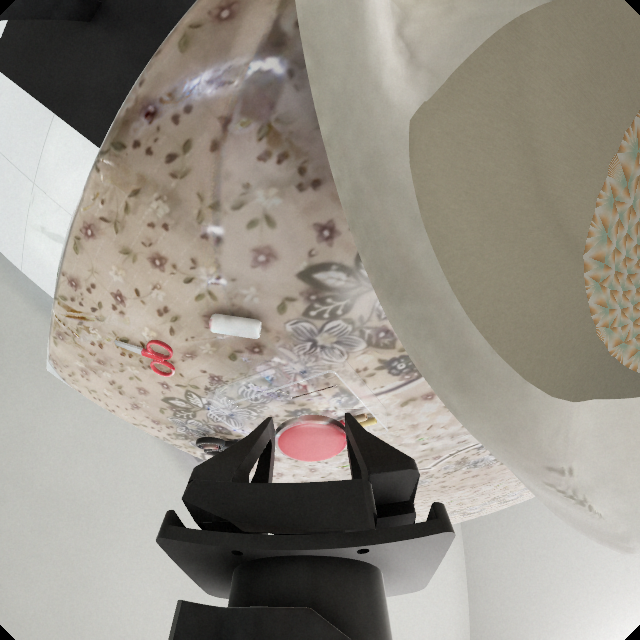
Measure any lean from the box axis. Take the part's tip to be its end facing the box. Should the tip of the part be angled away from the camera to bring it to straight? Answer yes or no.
no
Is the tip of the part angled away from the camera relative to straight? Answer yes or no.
yes
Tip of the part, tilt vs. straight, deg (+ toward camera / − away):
-9°
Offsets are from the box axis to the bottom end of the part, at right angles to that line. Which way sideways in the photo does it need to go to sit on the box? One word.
left
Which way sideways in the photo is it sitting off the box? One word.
right
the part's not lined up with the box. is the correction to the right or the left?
to the left
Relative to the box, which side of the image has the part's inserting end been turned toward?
Left
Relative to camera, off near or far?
Near
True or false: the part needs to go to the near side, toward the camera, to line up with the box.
False
